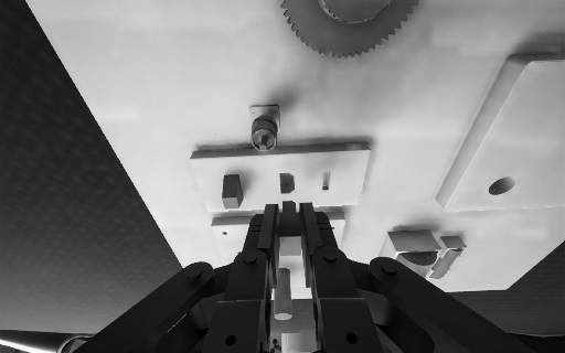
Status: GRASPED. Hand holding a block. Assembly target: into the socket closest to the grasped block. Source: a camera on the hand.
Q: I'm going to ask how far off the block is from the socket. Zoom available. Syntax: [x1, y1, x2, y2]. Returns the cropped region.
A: [220, 150, 350, 280]
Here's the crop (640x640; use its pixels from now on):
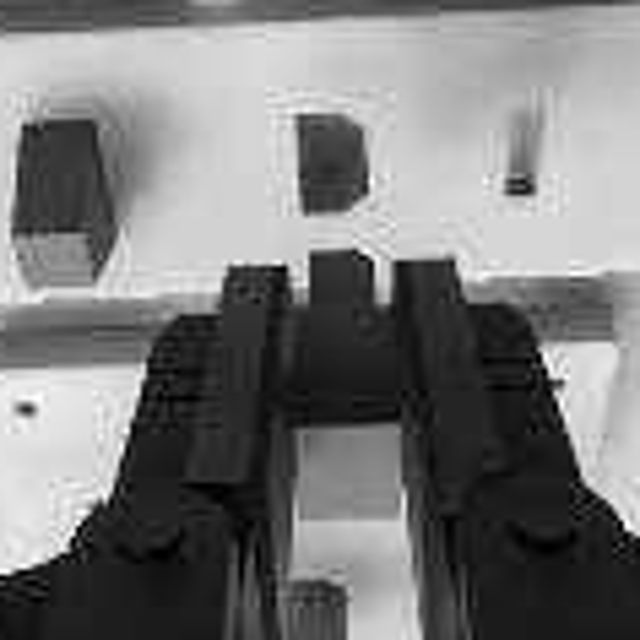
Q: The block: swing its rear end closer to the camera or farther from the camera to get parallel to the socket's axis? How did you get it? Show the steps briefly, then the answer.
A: If it were straight, the block would be seen about 46° from end-on
It's seen about 52° from end-on
Its rear end leans 52 - 46 = 6° farther from the camera, so its leading end points closer to the camera
Answer: Closer
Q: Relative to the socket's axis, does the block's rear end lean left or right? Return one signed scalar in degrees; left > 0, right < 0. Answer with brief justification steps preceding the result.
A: Leading end at [342, 290]
20 mm back along its center line: [347, 428]
If it were straight, that would be at [351, 417]
The difference has a component of 4.5 px left
At about 8.61 px/mm, that's 4.5 / 8.61 = 0.5 mm
Its rear end leans asin(0.5 / 20) = 1° that way, so its leading end points right
Answer: 1
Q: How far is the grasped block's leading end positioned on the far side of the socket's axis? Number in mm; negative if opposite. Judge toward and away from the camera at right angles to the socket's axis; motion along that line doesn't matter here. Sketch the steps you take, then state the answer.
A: Leading end at [342, 290], socket at [334, 165]
Gap along the axis ≈ 20.8 mm
Pushed straight in, it lands at [335, 185]
Its miss has a component of 20.2 px farther from the camera
Scale that way ≈ 5.31 px/mm
Offset = 20.2 / 5.31 = 3.8 mm
Answer: 3.8
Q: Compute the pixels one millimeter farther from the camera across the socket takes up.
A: 5.4
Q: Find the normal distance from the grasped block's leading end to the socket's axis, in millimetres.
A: 3.8 mm
